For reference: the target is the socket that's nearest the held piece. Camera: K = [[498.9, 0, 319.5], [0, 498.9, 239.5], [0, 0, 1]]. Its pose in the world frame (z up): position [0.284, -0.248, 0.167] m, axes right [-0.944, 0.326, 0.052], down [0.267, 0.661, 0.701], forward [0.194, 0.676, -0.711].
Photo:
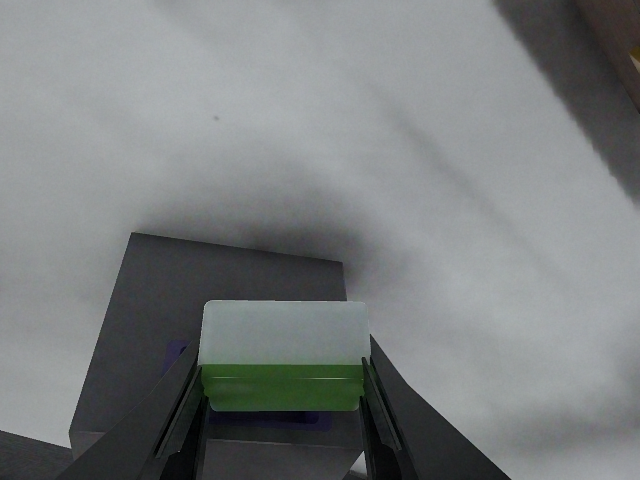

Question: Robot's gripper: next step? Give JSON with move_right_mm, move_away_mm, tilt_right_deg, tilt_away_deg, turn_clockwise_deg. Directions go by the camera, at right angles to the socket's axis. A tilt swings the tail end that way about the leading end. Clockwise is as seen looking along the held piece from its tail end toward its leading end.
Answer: {"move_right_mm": -12.1, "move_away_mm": -3.3, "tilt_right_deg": 8, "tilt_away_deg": 16, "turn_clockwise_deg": 0}
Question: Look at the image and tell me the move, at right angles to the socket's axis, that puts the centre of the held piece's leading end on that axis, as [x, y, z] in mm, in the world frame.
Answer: [10.4, -7.0, -0.2]
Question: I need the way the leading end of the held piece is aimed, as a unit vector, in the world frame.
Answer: [0.36, 0.90, -0.23]
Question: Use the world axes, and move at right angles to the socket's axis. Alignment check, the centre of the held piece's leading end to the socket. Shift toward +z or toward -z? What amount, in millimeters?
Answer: -z, 0.2 mm
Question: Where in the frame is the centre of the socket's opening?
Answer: (248, 384)
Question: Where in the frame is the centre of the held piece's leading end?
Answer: (286, 375)
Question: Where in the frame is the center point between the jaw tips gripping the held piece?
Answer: (285, 355)
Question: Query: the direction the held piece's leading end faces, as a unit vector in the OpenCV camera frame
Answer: [-0.06, 0.54, 0.84]
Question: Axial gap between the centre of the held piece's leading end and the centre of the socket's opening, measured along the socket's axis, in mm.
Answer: 8.8 mm
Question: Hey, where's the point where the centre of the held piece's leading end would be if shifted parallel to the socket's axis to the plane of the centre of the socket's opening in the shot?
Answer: (281, 387)
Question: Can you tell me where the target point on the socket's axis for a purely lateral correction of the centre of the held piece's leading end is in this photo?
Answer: (252, 371)
